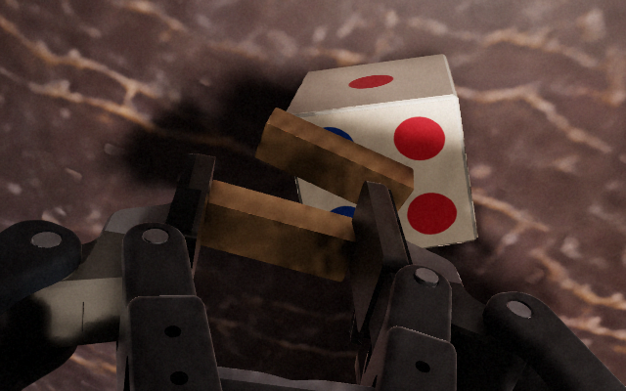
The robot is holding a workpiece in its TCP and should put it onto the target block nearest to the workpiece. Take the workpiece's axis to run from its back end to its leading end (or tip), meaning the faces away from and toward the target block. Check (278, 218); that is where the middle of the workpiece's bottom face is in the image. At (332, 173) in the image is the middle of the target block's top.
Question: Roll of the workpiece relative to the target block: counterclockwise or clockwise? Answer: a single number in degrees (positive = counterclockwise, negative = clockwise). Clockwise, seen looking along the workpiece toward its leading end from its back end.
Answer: 4.1
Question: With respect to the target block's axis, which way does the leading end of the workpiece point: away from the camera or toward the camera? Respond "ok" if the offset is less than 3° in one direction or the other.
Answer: Away
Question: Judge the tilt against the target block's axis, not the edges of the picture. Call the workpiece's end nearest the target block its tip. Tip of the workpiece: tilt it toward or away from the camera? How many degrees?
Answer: Toward, 4.4°
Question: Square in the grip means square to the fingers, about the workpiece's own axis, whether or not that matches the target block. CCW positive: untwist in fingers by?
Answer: +6.9°
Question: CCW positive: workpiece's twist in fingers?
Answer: -6.9°
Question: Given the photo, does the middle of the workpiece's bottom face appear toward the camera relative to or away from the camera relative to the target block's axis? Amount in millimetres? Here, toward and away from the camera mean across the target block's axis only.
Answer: 12 mm away
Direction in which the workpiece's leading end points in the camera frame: [-0.06, -0.42, 0.91]
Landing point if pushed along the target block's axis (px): (286, 195)
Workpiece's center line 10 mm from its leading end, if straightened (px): (271, 235)
